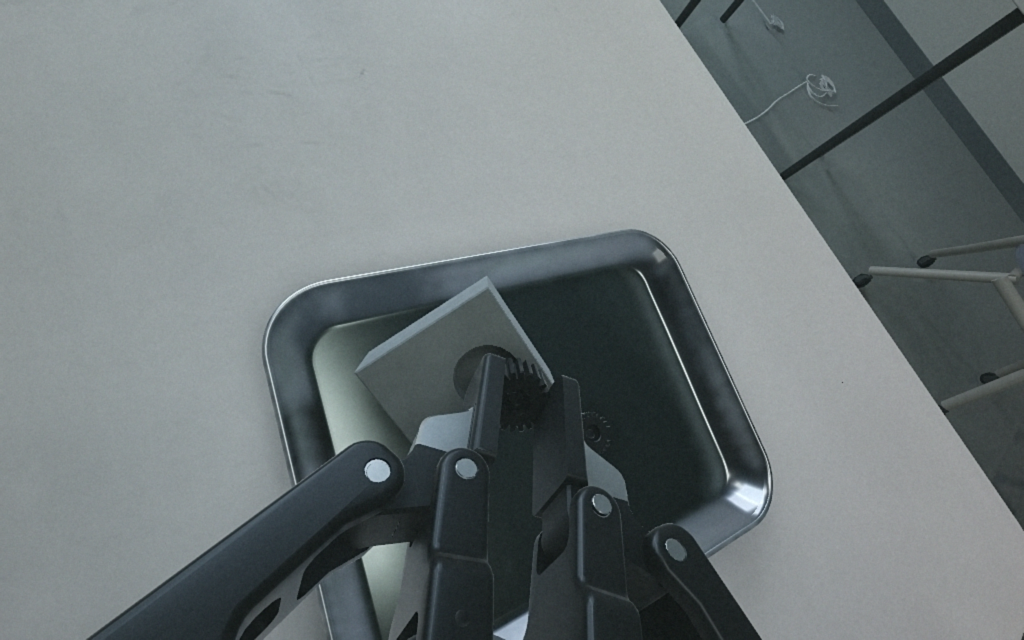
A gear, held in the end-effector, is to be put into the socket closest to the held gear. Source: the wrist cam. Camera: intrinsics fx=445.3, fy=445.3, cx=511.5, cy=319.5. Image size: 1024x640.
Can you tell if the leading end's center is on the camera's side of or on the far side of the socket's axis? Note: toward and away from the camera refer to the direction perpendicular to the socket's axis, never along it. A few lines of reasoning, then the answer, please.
Leading end at x=513, y=386, socket at x=487, y=377
Gap along the axis ≈ 2.9 mm
Pushed straight in, it lands at x=513, y=383
Its miss has a component of 8.3 px away from the camera
Scale that way ≈ 2.67 px/mm
Offset = 8.3 / 2.67 = 3.1 mm
Final answer: Far side

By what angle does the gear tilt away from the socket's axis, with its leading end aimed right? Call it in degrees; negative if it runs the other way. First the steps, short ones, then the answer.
Leading end at x=513, y=386
10 mm back along its center line: x=516, y=400
If it were straight, that would be at x=516, y=399
The difference has a component of 0.3 px right
At about 3.12 px/mm, that's 0.3 / 3.12 = 0.1 mm
Its tail end leans asin(0.1 / 10) = 1° that way, so its leading end points left
Final answer: -1

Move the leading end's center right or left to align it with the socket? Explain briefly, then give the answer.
Leading end at x=513, y=386, socket at x=487, y=377
Gap along the axis ≈ 2.9 mm
Pushed straight in, it lands at x=513, y=383
Its miss has a component of 24.8 px right
Scale that way ≈ 2.88 px/mm
Offset = 24.8 / 2.88 = 8.6 mm
Final answer: Left

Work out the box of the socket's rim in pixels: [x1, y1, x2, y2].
[453, 345, 521, 408]

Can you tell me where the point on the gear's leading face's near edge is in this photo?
x=510, y=357

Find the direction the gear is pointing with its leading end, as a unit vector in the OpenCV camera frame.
[-0.08, -0.30, 0.95]

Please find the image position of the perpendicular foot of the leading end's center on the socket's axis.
x=487, y=381
